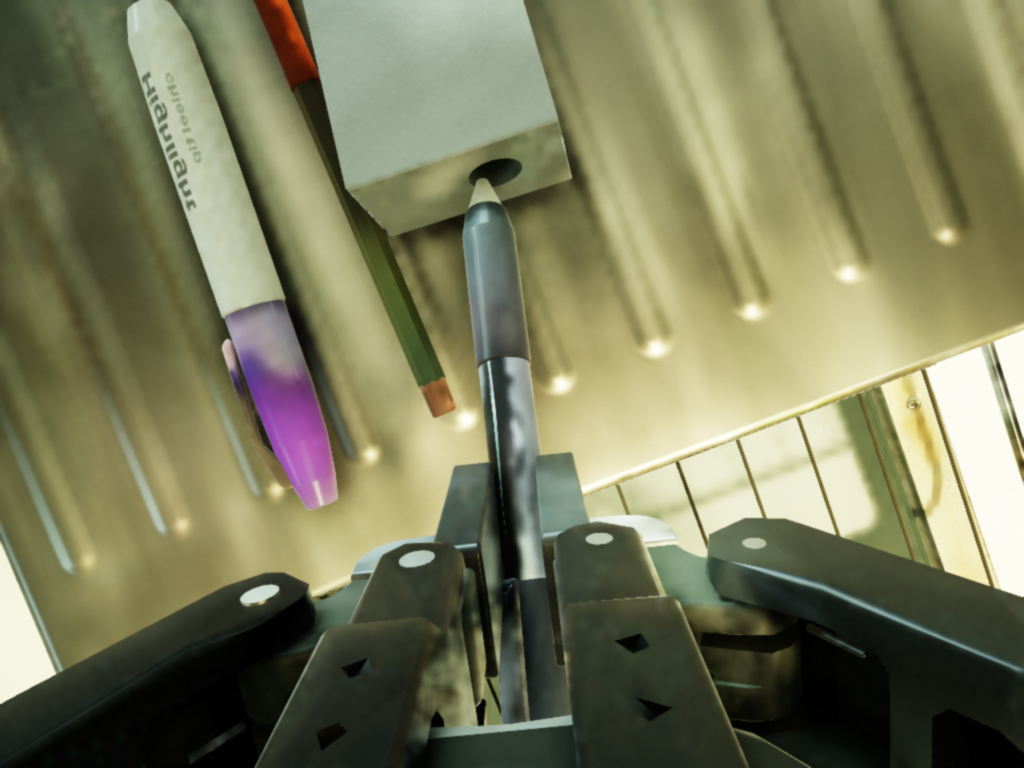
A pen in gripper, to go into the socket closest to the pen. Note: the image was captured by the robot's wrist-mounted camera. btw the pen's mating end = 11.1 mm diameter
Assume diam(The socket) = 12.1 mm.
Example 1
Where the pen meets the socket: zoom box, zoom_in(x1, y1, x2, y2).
zoom_in(360, 120, 600, 360)
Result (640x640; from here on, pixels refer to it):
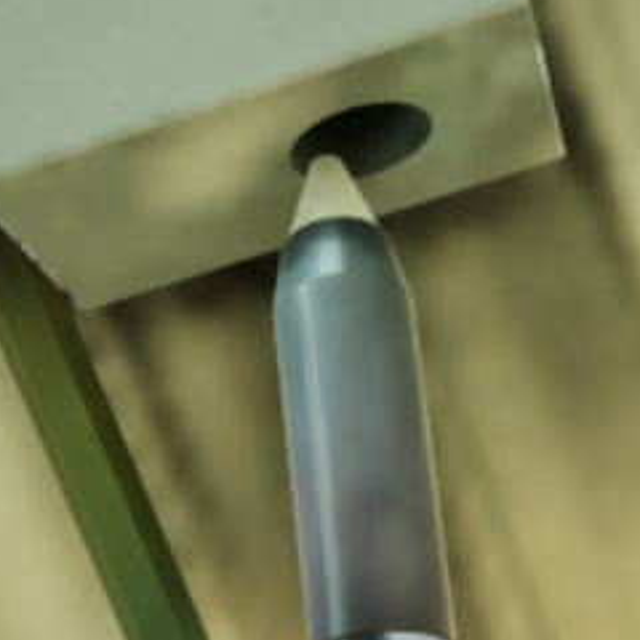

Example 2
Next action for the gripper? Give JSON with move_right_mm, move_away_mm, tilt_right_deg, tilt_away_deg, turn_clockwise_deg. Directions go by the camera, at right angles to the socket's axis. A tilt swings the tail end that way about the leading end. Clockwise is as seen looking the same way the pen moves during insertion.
{"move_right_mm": 3.2, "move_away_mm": -0.5, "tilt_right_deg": 7, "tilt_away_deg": 9, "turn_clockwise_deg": 0}

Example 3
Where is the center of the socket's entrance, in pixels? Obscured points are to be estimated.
(360, 142)

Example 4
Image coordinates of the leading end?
(325, 162)

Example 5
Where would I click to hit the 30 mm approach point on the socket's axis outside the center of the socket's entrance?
(453, 481)

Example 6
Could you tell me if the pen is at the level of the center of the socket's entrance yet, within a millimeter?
yes

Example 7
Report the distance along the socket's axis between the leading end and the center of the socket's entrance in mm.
0.6 mm

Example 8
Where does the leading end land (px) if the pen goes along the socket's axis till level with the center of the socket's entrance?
(324, 155)

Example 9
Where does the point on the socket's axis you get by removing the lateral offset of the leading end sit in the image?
(362, 148)

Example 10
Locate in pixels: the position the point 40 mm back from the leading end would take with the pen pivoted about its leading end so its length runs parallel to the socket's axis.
(449, 619)
